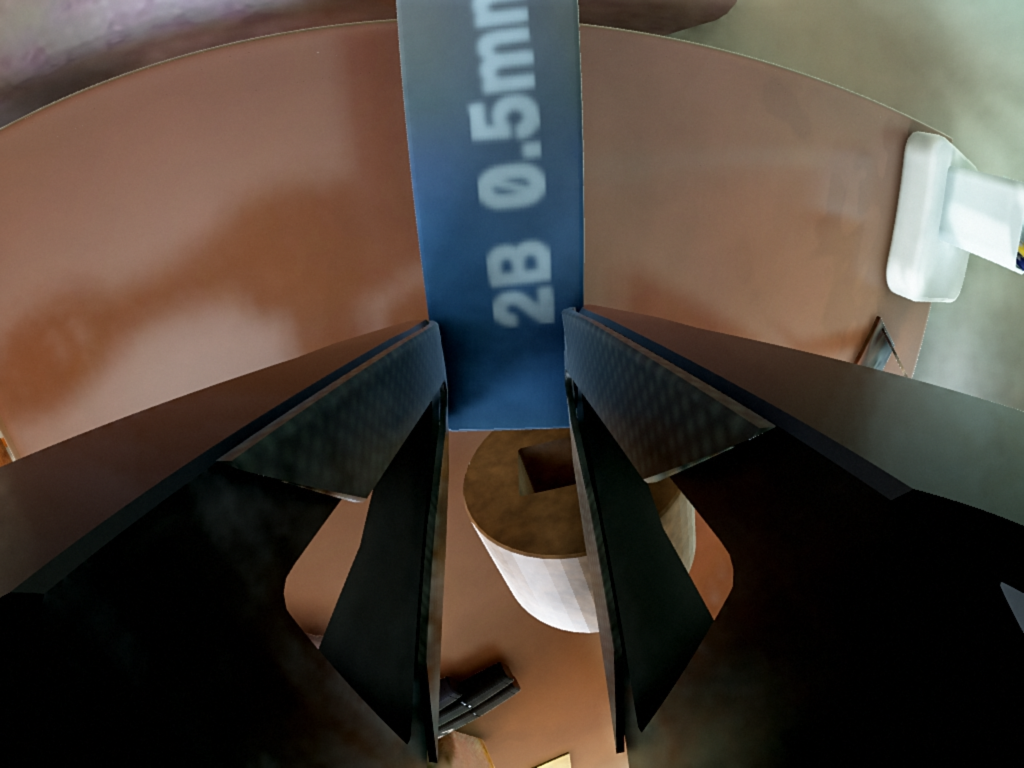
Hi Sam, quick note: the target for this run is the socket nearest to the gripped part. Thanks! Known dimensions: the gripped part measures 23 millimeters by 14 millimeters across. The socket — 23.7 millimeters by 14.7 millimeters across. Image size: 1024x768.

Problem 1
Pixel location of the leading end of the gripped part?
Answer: (513, 408)

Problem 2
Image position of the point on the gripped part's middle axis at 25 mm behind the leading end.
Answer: (505, 274)

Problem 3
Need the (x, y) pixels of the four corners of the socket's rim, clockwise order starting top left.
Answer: (518, 448), (621, 423), (634, 470), (519, 496)

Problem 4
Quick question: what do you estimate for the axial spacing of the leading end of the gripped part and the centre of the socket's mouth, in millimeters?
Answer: 20

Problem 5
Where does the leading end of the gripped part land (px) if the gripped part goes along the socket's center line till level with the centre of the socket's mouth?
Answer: (541, 482)

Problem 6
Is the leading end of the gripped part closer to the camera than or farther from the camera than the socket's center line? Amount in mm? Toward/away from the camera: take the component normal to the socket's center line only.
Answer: 4 mm closer

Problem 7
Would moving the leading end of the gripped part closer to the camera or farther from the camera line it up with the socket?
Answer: Farther

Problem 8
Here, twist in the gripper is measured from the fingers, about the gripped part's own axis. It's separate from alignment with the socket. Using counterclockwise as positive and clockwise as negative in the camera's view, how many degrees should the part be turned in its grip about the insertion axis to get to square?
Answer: +2°

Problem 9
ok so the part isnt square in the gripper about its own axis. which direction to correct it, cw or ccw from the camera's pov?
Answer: ccw

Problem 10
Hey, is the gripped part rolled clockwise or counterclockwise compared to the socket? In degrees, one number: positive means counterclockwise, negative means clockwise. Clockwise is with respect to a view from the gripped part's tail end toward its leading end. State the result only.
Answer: -1
